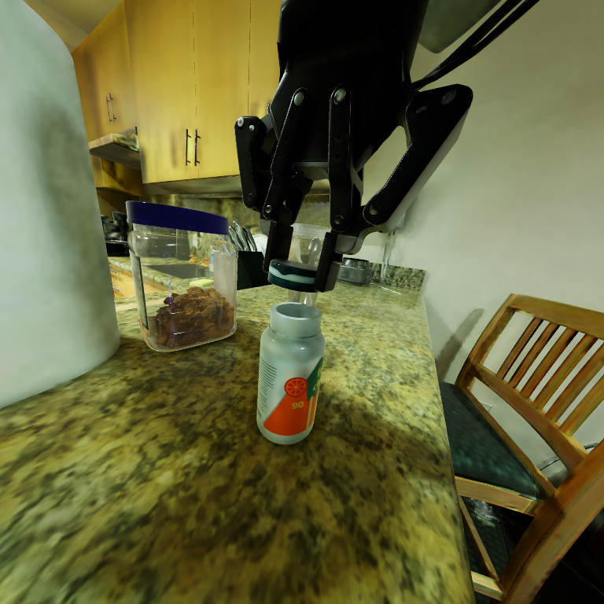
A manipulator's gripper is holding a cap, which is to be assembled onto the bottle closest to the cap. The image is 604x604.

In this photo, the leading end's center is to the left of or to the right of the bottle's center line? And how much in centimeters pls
0.34 cm left
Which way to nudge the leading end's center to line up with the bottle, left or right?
Right
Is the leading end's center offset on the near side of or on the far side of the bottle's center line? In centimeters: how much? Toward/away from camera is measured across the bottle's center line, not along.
Can't tell exactly from this view: somewhere between 0.00 cm and 1.00 cm to the far side. A closer look or another angle would help.
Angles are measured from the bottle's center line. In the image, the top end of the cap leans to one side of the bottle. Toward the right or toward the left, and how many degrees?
Toward the right, 5°
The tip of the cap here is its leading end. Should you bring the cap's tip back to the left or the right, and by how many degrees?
The right, 5°
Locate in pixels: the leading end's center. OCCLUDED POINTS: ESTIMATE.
[295, 284]
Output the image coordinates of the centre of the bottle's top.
[296, 309]
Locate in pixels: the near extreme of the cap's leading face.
[294, 290]
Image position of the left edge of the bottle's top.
[270, 306]
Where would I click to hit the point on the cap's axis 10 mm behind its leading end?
[297, 270]
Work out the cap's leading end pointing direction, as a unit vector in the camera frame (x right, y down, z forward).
[-0.20, 0.94, 0.29]
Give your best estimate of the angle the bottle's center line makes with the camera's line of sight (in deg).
71
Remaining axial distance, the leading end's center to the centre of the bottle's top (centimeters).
1.81 cm
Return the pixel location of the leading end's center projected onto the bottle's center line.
[299, 286]
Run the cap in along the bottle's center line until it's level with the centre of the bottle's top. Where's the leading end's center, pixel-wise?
[292, 307]
